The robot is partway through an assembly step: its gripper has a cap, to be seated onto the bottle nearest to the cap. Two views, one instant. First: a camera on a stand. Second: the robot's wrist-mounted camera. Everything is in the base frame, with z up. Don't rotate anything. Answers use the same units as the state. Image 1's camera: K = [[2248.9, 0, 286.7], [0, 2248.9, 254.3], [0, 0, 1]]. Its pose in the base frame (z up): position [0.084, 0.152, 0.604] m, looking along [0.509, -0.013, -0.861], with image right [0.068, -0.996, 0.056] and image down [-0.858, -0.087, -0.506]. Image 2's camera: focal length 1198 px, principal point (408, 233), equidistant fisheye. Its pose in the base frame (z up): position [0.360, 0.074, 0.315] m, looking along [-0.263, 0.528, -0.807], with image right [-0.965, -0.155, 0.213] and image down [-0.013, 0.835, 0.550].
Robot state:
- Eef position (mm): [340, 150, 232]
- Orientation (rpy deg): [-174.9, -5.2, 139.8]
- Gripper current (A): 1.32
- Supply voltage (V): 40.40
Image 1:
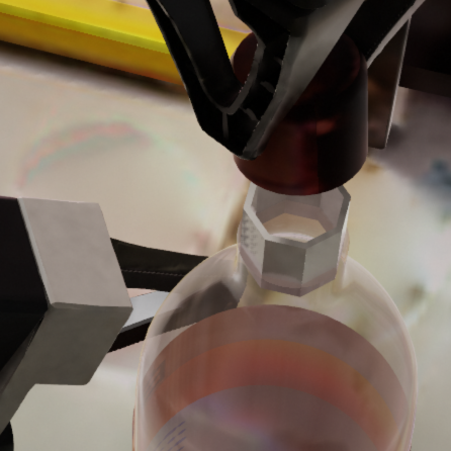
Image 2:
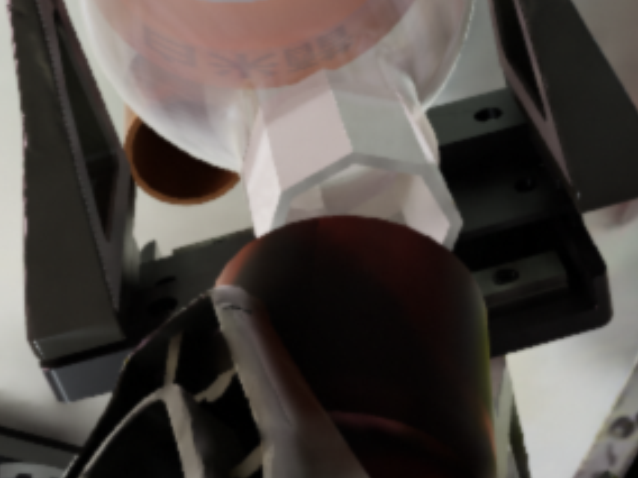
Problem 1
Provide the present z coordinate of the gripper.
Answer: 232

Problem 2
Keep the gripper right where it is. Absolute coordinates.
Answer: [340, 150, 232]

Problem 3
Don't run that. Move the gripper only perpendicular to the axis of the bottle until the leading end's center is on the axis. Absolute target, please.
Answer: [336, 149, 232]
